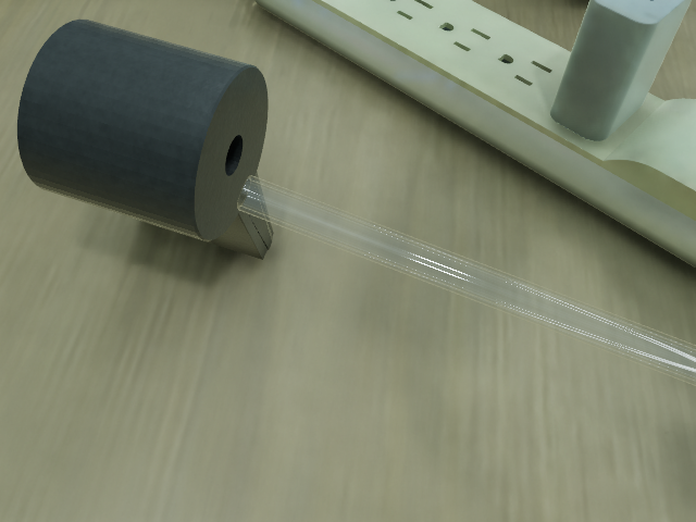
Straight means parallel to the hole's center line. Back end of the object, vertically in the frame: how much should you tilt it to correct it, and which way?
4.2°, up
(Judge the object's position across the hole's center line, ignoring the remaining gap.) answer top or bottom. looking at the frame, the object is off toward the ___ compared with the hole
bottom
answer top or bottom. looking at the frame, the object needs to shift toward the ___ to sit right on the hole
top
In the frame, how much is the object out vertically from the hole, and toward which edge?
8.3 mm, toward the bottom edge
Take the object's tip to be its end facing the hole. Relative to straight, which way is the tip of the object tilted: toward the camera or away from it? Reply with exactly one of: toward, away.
toward
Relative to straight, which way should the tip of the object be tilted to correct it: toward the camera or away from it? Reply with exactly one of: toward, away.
away
